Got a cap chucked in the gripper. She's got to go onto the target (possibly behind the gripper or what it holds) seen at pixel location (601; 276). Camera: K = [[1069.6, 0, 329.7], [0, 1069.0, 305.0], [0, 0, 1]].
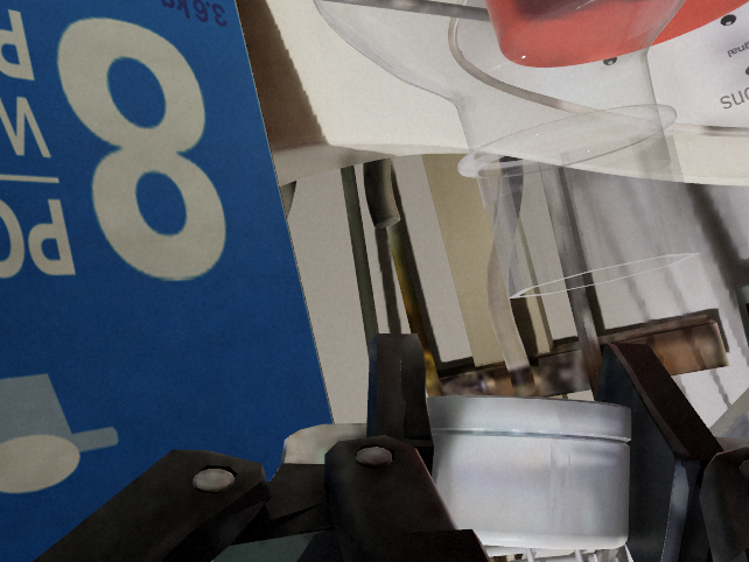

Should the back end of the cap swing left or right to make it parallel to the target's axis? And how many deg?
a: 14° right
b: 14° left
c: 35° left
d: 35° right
a

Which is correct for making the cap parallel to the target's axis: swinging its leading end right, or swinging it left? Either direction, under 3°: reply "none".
Left

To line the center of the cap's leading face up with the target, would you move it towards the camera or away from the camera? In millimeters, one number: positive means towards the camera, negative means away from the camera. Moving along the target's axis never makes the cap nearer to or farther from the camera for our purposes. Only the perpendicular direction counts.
6

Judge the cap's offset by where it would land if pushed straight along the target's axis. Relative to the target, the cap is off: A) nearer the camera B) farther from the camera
B

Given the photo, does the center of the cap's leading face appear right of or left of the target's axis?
Left

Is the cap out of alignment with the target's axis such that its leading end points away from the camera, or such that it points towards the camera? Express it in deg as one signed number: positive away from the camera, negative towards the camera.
7

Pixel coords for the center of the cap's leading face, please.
[520, 404]

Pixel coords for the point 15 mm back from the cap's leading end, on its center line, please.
[518, 510]

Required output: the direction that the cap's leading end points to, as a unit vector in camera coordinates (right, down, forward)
[0.05, -0.99, 0.16]

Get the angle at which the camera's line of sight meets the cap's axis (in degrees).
85°

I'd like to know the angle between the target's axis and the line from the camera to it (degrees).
86°

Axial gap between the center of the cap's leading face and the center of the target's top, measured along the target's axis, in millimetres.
15 mm

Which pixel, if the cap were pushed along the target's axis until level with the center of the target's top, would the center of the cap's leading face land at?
[497, 303]
